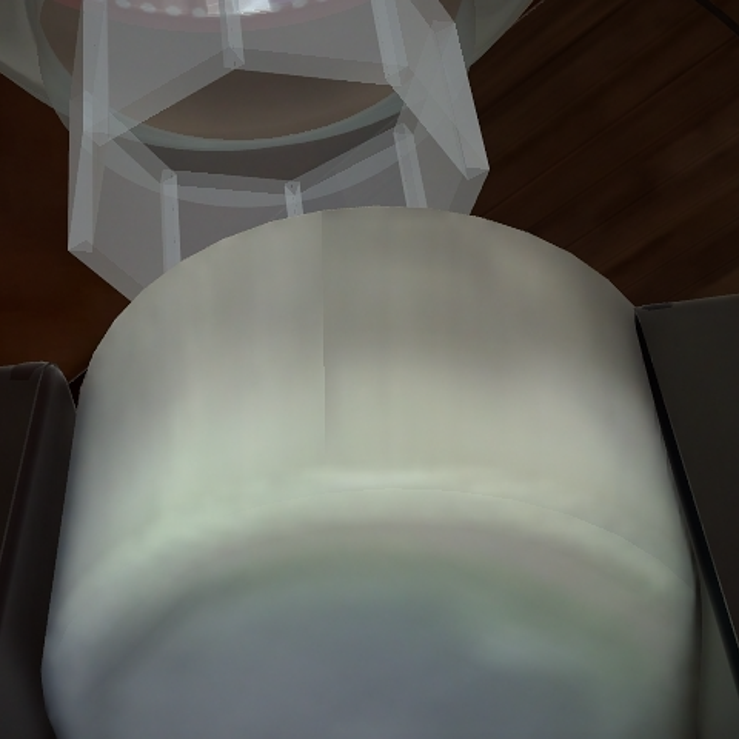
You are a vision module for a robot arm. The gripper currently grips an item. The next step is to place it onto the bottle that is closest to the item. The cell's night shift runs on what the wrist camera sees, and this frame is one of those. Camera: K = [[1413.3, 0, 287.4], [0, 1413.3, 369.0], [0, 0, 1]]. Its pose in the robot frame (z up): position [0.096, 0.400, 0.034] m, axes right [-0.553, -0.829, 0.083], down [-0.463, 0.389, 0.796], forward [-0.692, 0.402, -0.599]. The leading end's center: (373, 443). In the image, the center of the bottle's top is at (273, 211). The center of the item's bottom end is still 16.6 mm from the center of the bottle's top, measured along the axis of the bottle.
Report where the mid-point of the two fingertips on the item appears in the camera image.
(375, 460)

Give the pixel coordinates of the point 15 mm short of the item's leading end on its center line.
(385, 692)

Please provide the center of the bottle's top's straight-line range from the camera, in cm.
8.2 cm

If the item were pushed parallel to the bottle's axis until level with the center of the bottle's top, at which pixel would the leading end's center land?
(338, 205)

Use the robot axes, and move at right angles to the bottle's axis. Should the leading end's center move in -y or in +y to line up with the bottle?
+y

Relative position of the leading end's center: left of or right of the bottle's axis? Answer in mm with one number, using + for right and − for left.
3.8

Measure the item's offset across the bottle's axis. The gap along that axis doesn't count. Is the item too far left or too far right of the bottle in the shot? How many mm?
Right, 3.8 mm

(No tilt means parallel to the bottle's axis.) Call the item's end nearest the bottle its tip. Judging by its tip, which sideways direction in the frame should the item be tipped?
Left

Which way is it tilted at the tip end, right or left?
right

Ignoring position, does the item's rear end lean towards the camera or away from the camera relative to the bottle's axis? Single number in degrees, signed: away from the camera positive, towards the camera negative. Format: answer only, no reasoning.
-11

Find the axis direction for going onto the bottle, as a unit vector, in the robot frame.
[0.00, 0.00, -1.00]

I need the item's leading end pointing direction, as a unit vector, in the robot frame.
[-0.21, 0.03, -0.98]

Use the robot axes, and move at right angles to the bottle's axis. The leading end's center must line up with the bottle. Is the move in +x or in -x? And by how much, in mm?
+x, 2.0 mm
